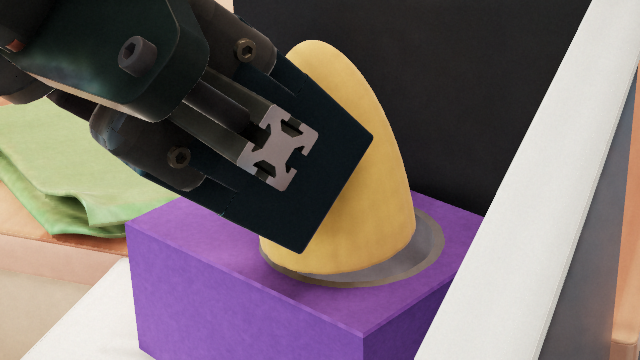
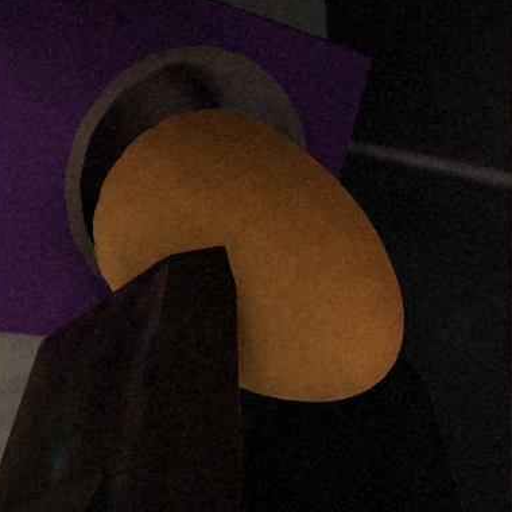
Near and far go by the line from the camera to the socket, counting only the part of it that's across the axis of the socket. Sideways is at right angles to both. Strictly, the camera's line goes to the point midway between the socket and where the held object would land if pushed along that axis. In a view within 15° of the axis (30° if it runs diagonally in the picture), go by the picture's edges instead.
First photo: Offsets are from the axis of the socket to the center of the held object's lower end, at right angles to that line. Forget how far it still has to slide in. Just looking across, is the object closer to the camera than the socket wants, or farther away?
closer

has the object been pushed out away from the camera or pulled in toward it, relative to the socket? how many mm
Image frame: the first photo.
pulled in toward the camera, 3.9 mm

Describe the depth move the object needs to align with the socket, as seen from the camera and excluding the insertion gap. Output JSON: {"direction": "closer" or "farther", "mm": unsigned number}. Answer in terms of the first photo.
{"direction": "farther", "mm": 3.9}

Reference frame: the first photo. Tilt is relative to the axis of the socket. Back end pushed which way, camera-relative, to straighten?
Away from the camera.

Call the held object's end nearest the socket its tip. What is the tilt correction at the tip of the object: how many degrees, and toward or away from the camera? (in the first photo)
3° toward the camera

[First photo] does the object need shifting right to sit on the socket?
yes

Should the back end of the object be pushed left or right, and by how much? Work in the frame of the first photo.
Right, 5°
